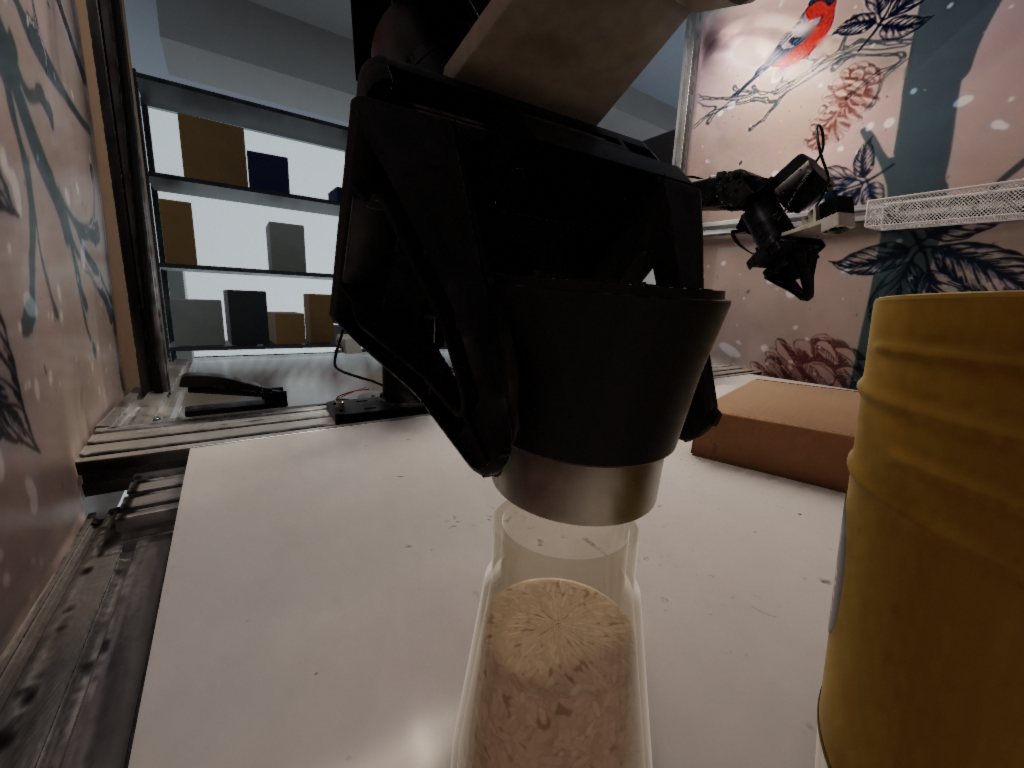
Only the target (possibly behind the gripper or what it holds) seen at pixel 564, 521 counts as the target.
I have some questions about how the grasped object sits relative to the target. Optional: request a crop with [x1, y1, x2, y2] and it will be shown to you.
[350, 170, 810, 630]
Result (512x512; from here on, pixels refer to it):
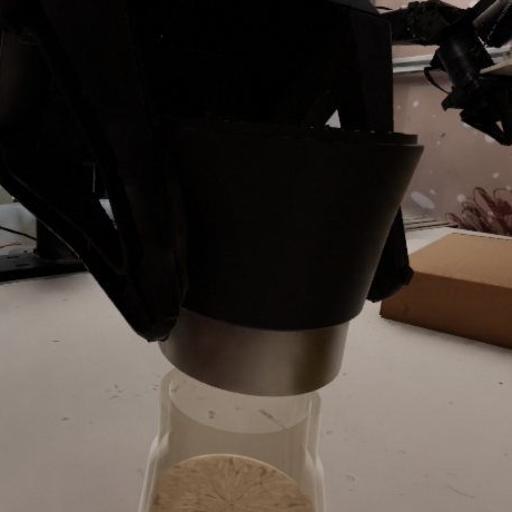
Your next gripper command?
Swing the grasped object's top 3° to the left and 4° away from the viewer, pivoting on its lower end. Move the grasped object 1.3 mm to the left and 6.7 mm toward the viewer. Then slide it straight on.
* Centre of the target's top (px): [238, 391]
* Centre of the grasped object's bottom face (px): [247, 343]
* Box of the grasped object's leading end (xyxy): [158, 306, 341, 397]
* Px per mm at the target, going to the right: 4.0
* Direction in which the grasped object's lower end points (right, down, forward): [-0.07, 0.96, 0.26]
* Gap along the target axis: 9.9 mm
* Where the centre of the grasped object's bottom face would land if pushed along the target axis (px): [244, 379]
